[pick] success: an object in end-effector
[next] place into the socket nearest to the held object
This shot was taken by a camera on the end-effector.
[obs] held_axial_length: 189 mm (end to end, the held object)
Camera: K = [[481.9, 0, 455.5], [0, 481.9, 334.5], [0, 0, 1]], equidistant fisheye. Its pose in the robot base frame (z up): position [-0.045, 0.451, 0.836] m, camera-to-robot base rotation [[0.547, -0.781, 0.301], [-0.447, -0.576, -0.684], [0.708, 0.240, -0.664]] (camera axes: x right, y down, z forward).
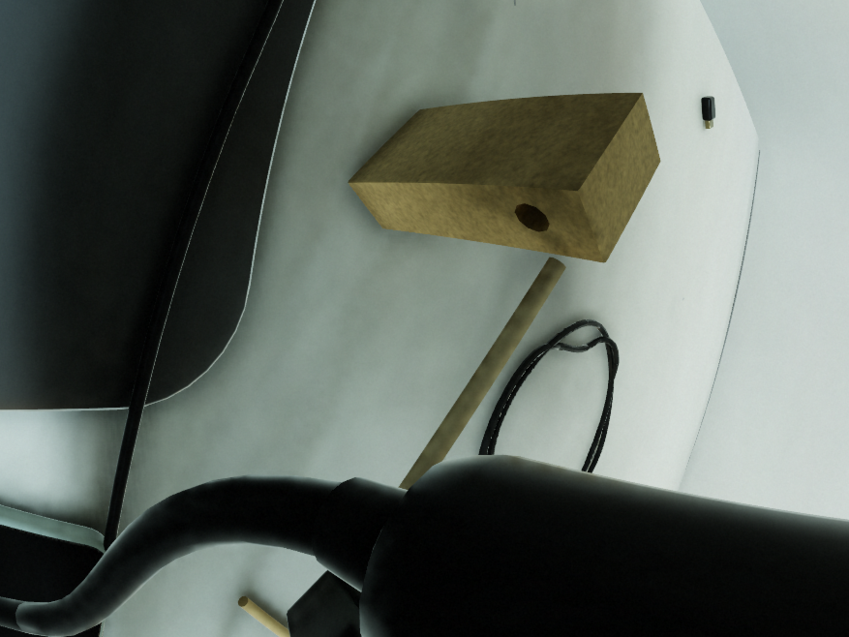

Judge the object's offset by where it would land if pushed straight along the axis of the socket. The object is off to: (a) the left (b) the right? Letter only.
b
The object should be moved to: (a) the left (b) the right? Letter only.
a
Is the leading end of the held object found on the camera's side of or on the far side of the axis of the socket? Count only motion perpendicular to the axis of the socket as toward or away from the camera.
Far side
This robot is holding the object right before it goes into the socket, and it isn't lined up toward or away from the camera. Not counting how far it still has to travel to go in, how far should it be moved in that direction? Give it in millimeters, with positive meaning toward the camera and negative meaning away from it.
+3.5 mm
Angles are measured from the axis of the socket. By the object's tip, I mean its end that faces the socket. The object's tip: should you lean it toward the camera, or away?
away
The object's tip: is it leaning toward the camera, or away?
toward
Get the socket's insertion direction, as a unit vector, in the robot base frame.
[1.00, 0.00, 0.00]
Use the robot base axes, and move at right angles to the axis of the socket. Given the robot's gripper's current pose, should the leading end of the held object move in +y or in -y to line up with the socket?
+y
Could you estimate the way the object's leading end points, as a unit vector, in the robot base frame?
[0.96, 0.21, 0.16]
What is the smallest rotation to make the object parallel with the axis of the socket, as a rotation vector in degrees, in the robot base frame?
[0, 9, -12]
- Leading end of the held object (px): (557, 262)
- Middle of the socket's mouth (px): (531, 218)
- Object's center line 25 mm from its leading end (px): (494, 362)
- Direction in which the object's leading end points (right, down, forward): [0.55, -0.84, 0.04]
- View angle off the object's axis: 74 degrees
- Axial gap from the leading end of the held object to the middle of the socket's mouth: 3.6 mm
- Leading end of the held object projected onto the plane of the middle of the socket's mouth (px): (564, 251)
